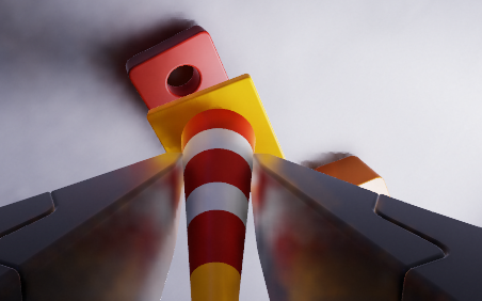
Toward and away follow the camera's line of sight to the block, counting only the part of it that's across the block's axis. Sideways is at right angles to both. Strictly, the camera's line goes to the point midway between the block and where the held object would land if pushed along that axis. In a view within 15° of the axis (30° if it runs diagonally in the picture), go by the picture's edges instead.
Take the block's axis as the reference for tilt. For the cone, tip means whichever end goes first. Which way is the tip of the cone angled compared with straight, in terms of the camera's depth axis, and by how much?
Away from the camera, 12°
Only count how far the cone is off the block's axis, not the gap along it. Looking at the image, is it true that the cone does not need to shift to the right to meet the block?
Yes
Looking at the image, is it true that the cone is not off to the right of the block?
No
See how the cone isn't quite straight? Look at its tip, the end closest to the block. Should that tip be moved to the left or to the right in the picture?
Left
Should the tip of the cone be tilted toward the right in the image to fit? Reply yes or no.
no
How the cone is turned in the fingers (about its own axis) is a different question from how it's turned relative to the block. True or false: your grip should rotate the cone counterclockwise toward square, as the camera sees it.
False
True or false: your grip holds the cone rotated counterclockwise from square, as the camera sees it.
True
